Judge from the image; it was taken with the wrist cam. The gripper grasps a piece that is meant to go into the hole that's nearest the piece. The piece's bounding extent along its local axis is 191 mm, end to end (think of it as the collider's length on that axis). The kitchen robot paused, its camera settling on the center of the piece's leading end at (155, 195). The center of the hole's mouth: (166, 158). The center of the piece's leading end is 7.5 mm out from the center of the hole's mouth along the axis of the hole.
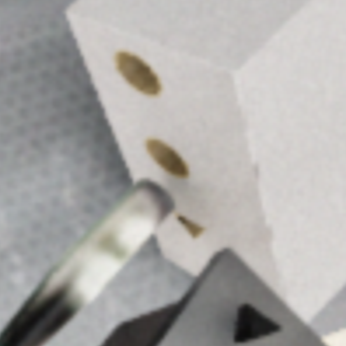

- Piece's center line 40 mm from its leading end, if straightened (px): (39, 311)
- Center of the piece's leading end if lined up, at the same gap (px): (145, 179)
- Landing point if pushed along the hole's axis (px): (177, 174)
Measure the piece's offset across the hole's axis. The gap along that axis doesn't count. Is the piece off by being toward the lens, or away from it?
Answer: Away from the lens, 3.2 mm.
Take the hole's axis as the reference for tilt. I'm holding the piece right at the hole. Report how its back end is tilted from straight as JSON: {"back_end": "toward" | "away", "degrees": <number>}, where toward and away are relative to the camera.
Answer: {"back_end": "toward", "degrees": 8}
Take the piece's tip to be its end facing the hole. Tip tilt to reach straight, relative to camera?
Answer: 8° toward the camera.
